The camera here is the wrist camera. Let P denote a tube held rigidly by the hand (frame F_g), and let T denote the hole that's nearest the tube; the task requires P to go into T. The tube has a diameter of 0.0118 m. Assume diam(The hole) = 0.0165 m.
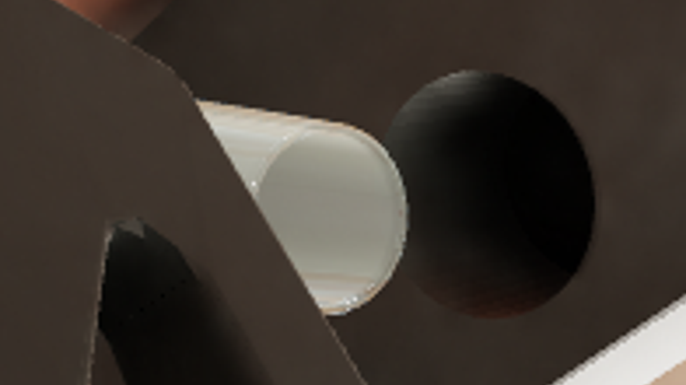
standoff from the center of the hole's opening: 0.0154 m
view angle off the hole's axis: 30.4°
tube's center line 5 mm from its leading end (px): (278, 213)
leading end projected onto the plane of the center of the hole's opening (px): (454, 194)
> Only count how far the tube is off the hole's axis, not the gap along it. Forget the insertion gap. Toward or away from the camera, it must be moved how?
Toward the camera
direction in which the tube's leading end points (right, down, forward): [0.64, 0.14, 0.75]
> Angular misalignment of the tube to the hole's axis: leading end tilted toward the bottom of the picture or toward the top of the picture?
down
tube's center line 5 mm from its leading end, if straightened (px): (278, 227)
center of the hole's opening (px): (480, 195)
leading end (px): (325, 218)
